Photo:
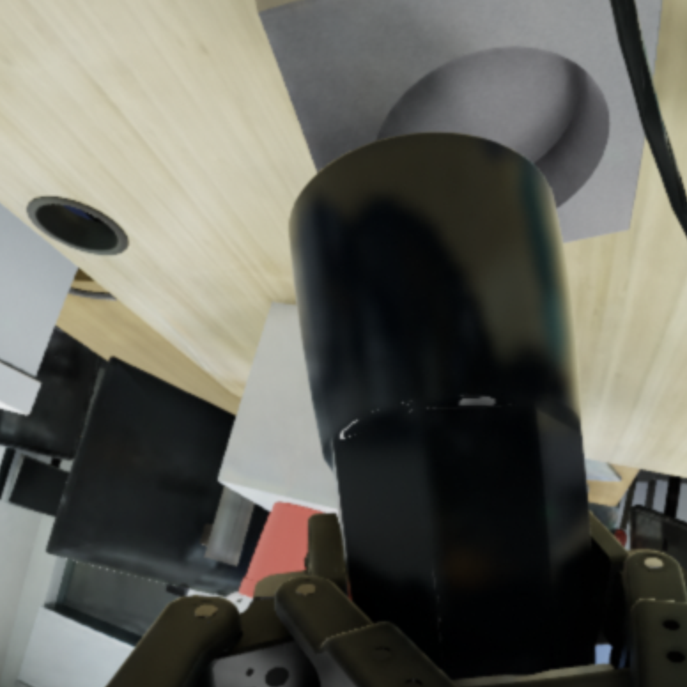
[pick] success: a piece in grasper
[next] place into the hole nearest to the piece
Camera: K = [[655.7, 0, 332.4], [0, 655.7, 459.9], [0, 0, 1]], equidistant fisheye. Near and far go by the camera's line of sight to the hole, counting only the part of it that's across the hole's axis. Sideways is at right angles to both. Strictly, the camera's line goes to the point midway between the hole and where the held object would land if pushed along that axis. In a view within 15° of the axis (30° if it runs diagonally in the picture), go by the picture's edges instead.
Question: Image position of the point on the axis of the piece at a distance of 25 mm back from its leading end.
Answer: (433, 298)

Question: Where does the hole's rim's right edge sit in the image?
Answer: (608, 112)

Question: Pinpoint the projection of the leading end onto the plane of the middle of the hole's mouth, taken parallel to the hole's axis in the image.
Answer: (403, 173)

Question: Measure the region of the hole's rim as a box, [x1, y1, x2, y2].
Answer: [372, 46, 609, 236]

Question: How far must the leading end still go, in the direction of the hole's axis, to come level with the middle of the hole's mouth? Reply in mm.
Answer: 24 mm

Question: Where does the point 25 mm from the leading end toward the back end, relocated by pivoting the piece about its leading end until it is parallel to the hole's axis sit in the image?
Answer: (445, 292)

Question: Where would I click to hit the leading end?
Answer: (422, 226)

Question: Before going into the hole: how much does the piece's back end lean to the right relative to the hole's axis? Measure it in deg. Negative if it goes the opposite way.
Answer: -8

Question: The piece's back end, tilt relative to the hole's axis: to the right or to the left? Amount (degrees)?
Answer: 8° left

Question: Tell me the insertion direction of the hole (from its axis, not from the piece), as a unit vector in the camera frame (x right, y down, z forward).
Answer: [-0.16, -0.90, 0.41]

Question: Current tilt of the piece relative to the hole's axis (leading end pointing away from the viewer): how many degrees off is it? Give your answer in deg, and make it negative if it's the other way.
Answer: -3

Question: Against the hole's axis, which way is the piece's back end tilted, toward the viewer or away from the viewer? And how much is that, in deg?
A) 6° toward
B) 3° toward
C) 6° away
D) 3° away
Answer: D

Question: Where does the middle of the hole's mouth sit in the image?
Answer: (495, 151)
